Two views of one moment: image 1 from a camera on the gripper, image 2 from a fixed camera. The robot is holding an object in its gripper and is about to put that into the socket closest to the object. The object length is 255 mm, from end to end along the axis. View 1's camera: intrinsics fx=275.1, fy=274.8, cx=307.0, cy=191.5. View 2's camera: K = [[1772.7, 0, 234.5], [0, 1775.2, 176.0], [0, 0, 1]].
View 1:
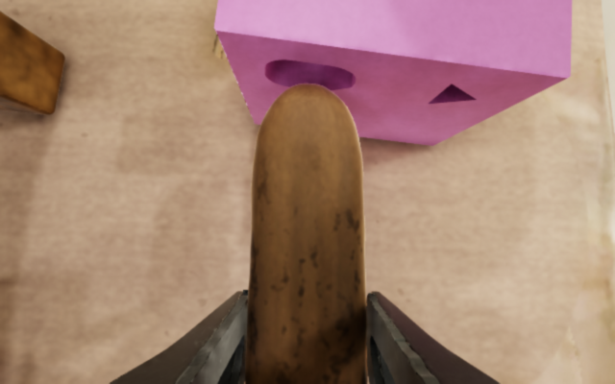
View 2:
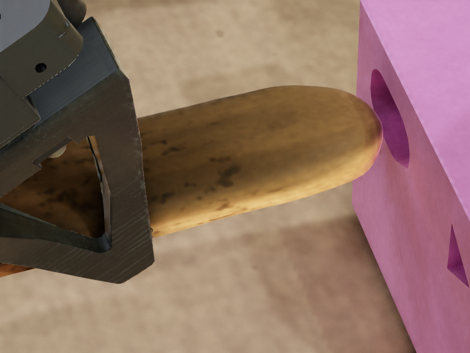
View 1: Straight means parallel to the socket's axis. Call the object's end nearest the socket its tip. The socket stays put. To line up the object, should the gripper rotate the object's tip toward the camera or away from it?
Rotate the tip 1.7° toward the camera.
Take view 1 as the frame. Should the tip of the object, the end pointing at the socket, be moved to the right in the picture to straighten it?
Yes
